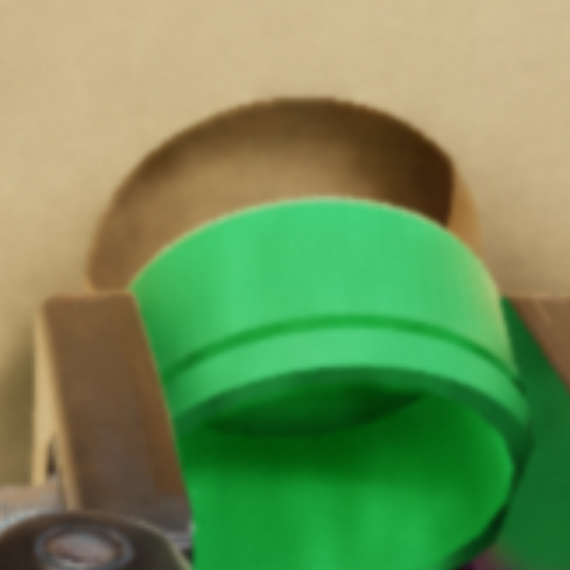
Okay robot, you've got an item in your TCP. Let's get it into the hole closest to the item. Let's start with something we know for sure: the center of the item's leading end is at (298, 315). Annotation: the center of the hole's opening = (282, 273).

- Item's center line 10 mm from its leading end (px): (314, 421)
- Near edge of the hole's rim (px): (232, 108)
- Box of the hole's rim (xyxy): [86, 98, 482, 433]
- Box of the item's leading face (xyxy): [110, 186, 490, 428]
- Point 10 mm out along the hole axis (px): (304, 346)
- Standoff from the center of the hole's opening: 5.9 mm
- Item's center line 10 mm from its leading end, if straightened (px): (321, 392)
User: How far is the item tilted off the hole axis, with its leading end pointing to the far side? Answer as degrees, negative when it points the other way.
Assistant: -16
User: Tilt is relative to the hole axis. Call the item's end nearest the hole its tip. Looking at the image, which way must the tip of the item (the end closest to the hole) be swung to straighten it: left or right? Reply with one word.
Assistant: left
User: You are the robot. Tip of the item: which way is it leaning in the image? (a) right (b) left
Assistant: a
